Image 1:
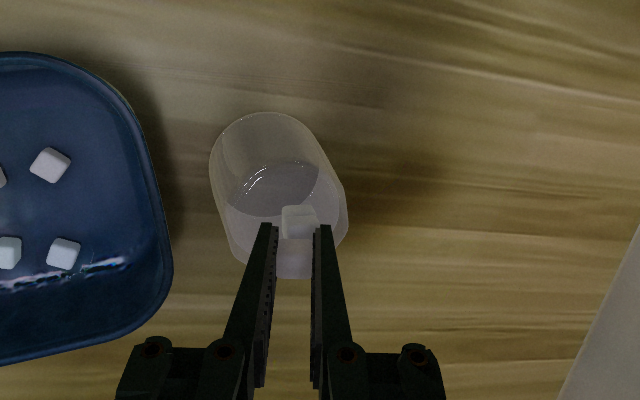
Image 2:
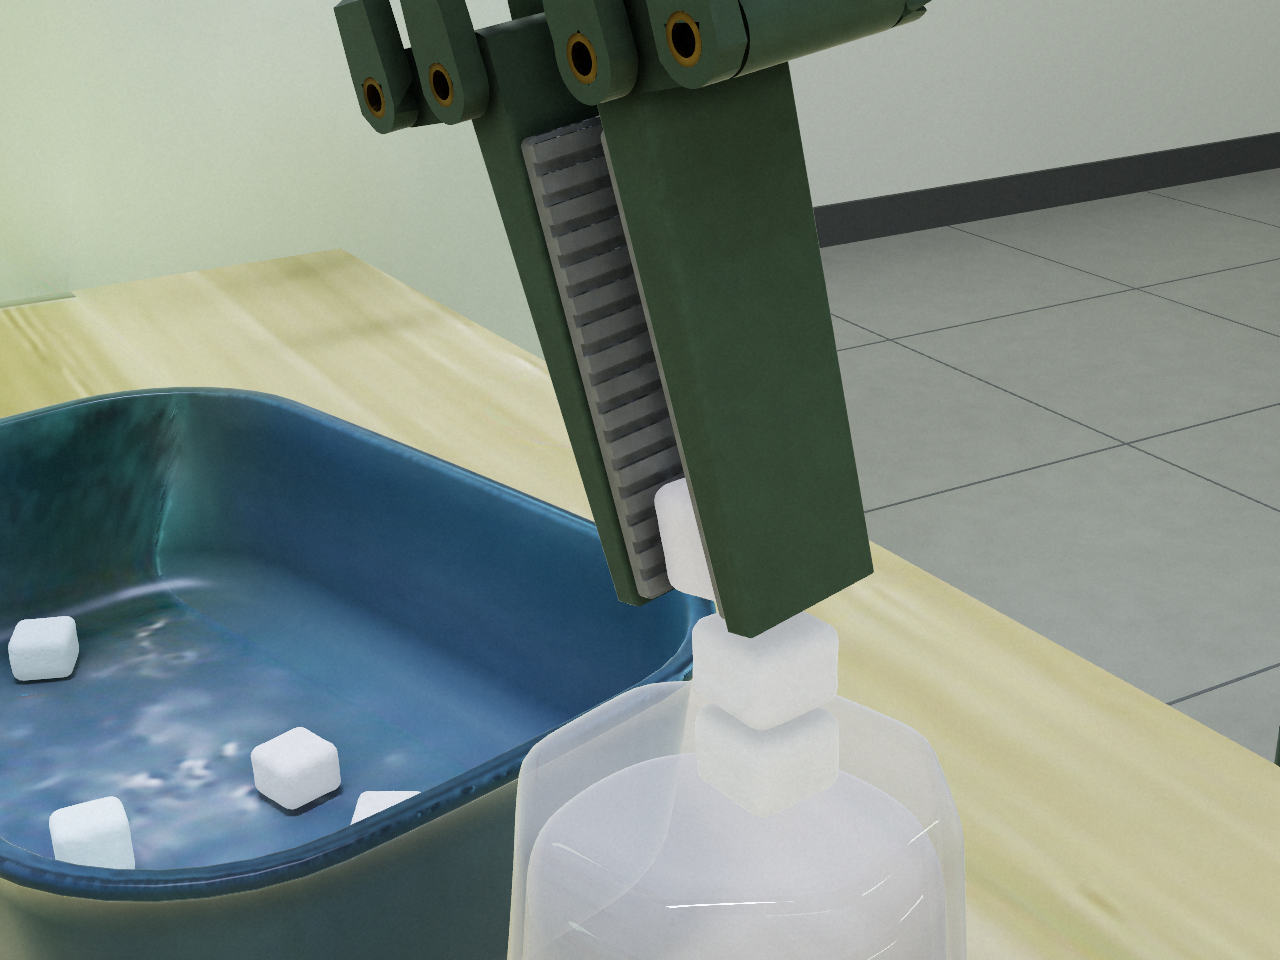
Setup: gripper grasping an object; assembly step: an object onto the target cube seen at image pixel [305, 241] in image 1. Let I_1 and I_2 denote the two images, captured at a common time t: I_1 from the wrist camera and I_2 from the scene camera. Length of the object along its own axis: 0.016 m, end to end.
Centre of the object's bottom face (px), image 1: (295, 249)
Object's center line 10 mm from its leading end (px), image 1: (294, 260)
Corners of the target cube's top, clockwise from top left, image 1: (289, 227), (321, 225), (320, 254), (288, 257)
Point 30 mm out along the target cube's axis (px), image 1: (320, 276)
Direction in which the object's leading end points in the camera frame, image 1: [-0.01, -0.41, 0.91]
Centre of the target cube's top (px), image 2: (765, 620)
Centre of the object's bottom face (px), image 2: (732, 589)
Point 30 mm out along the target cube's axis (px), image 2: (767, 421)
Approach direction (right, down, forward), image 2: [0.02, 0.92, 0.39]
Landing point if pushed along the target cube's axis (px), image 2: (732, 610)
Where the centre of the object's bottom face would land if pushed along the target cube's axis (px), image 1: (294, 245)

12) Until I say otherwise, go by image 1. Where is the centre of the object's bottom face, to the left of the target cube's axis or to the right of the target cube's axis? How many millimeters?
Left, 5.4 mm

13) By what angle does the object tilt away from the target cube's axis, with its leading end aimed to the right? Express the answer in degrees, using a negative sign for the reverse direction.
+12.4

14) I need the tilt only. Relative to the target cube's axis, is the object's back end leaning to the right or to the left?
Left

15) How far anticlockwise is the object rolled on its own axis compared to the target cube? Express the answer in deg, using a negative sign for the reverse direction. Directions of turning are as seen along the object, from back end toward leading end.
+0.4

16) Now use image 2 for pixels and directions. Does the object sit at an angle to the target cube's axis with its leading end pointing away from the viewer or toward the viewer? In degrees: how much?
Toward, 8.2°
